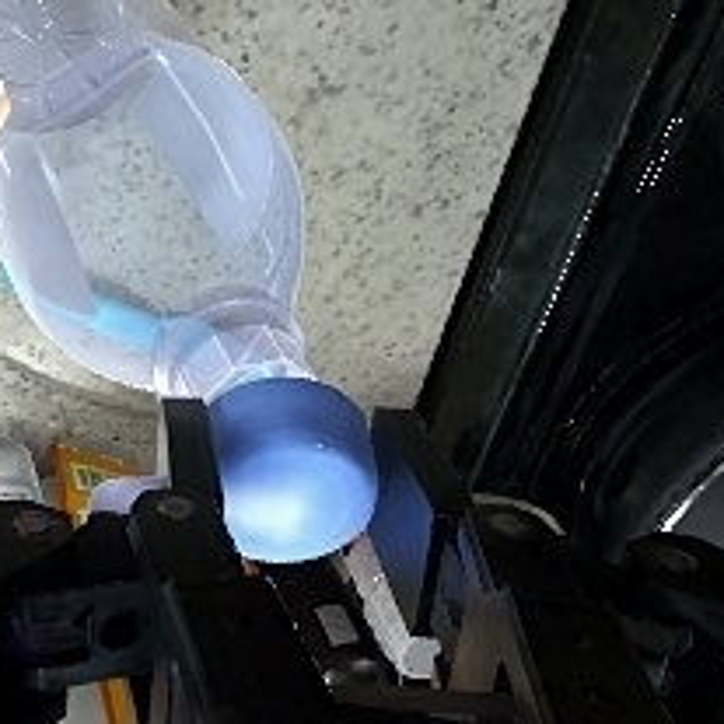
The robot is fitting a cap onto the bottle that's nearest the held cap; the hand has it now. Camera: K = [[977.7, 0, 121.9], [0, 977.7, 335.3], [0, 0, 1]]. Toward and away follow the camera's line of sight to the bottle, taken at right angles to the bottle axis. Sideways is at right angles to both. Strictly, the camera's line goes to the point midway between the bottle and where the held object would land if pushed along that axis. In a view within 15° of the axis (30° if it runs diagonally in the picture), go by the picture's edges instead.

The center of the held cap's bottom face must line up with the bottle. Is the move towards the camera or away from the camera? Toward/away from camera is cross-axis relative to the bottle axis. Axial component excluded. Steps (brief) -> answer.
Leading end at [278, 444], bottle at [256, 413]
Gap along the axis ≈ 12.6 mm
Pushed straight on, it lands at [254, 401]
Its miss has a component of 11.6 px towards the camera
Scale that way ≈ 3.76 px/mm
Offset = 11.6 / 3.76 = 3.1 mm
Answer: away
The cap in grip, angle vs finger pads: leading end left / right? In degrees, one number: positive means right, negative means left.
0
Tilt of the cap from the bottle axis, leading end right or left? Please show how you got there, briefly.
Leading end at [278, 444]
10 mm back along its center line: [284, 484]
If it were straight, that would be at [299, 481]
The difference has a component of 14.3 px left
At about 5.83 px/mm, that's 14.3 / 5.83 = 2.5 mm
Its rear end leans asin(2.5 / 10) = 14° that way, so its leading end points right
Answer: right
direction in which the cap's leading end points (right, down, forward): [0.02, -0.60, 0.80]
